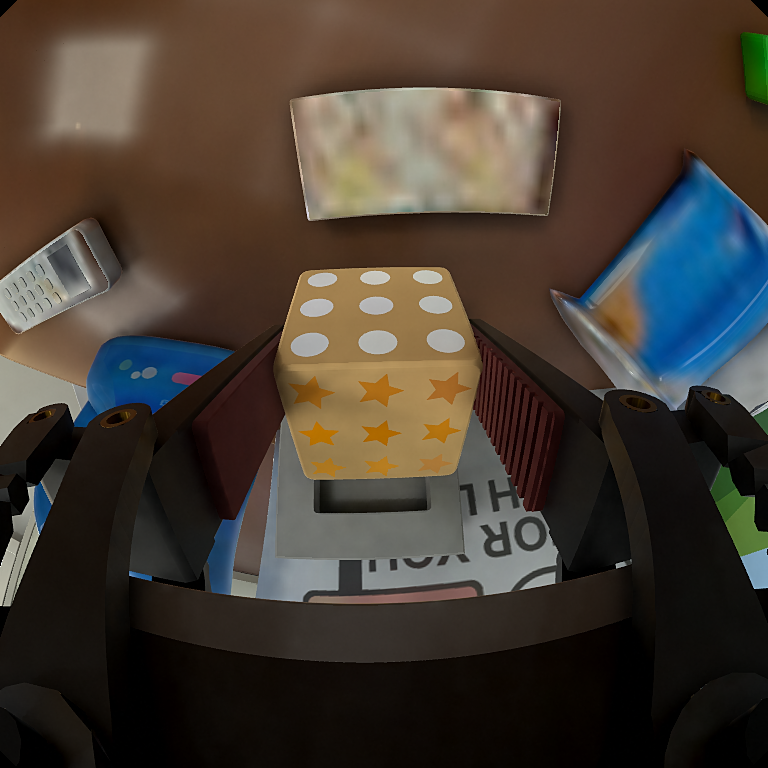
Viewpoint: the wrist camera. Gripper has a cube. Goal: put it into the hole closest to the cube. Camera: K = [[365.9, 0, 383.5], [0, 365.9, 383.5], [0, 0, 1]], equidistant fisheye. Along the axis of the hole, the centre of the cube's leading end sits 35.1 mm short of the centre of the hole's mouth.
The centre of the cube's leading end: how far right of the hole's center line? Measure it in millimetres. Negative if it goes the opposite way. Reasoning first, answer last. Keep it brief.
Leading end at (378,421), hole at (370,456)
Gap along the axis ≈ 35.1 mm
Pushed straight in, it lands at (379,446)
Its miss has a component of 9.6 px right
Scale that way ≈ 1.99 px/mm
Offset = 9.6 / 1.99 = 4.8 mm
Final answer: 4.8

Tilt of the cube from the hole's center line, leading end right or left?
left

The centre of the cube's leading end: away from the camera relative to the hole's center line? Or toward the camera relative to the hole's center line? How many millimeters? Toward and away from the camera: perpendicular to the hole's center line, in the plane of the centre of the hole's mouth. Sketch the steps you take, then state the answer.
Leading end at (378,421), hole at (370,456)
Gap along the axis ≈ 35.1 mm
Pushed straight in, it lands at (379,446)
Its miss has a component of 9.1 px away from the camera
Scale that way ≈ 1.91 px/mm
Offset = 9.1 / 1.91 = 4.8 mm
Final answer: away, 4.8 mm

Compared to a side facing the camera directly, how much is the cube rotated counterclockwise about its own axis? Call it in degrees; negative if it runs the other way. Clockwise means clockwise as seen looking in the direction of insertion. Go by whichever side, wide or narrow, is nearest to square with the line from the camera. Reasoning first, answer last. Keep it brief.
Across its leading end, its midline runs from (311,423) to (445,419)
Square to the camera, that would run from (311,422) to (445,420)
So it's rolled about 1° counterclockwise
Final answer: 1

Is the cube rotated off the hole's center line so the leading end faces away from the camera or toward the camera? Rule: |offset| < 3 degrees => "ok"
toward

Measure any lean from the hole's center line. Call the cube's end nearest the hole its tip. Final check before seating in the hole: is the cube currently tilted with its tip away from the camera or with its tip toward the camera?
It is tilted with its tip 19° toward the camera.

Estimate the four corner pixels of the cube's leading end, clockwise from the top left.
(317,377), (436,374), (455,476), (305,481)

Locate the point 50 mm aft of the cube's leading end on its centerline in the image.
(376,321)

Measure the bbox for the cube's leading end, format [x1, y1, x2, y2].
[305, 374, 455, 481]
